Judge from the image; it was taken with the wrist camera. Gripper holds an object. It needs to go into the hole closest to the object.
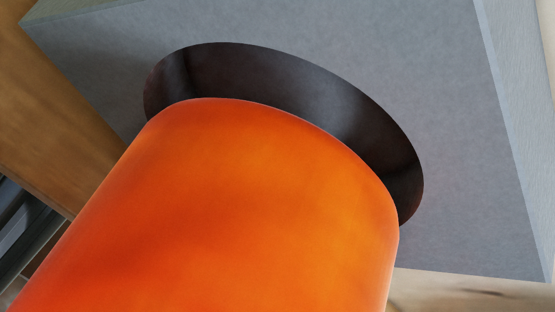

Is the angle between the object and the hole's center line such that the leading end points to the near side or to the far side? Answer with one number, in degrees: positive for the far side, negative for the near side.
-0.9

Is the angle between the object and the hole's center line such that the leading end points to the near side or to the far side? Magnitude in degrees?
0.9° to the near side

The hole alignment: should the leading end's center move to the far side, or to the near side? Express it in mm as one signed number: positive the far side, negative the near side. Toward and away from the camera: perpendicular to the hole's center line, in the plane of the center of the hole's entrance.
-7.4

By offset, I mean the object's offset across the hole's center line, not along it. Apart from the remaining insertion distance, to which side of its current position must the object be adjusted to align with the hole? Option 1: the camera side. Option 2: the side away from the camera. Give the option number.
1
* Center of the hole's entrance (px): (276, 157)
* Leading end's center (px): (273, 180)
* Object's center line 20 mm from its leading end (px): (241, 250)
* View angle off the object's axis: 60.4°
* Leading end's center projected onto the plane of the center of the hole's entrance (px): (275, 174)
